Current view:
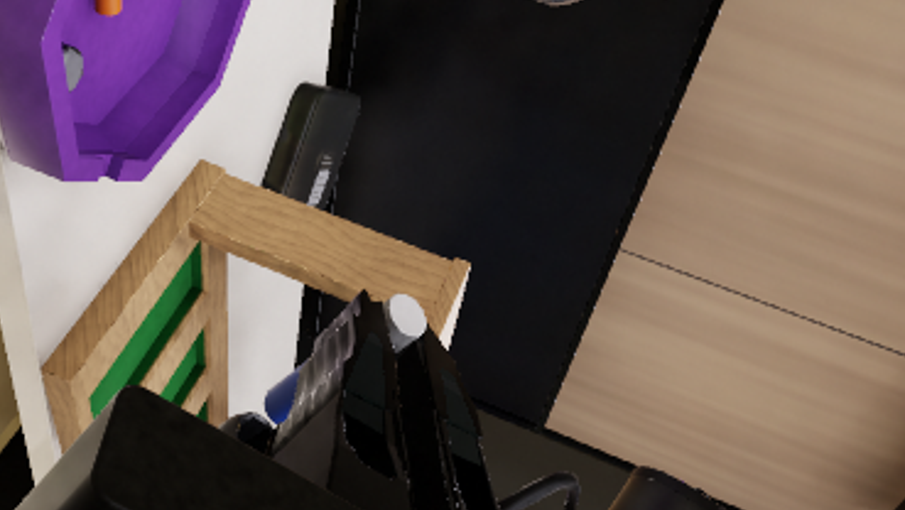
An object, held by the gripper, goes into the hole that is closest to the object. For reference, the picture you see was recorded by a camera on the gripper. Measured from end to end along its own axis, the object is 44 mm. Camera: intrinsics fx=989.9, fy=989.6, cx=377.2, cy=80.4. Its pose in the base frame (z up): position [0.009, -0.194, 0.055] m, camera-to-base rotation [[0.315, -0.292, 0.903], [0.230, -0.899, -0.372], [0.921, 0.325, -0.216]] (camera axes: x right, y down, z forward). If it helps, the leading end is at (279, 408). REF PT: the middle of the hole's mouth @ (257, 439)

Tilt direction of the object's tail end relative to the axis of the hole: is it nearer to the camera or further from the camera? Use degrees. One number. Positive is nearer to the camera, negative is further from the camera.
9
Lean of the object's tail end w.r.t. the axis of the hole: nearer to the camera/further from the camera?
nearer
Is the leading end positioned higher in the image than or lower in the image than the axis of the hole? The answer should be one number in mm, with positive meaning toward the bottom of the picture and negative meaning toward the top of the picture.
-2.9
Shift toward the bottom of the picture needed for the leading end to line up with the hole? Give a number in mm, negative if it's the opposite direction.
2.9
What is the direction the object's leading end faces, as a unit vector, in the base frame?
[0.15, -0.86, -0.48]
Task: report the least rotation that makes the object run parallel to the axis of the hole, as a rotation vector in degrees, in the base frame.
[3, 5, -7]
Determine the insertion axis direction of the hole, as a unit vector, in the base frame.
[0.00, -0.84, -0.54]
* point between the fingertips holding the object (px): (385, 300)
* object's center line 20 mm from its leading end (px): (333, 368)
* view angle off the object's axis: 40°
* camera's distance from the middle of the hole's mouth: 22.6 cm
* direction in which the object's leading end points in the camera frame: [-0.60, 0.58, 0.56]
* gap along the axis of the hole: 10.0 mm
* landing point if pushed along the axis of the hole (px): (249, 428)
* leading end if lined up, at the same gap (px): (288, 419)
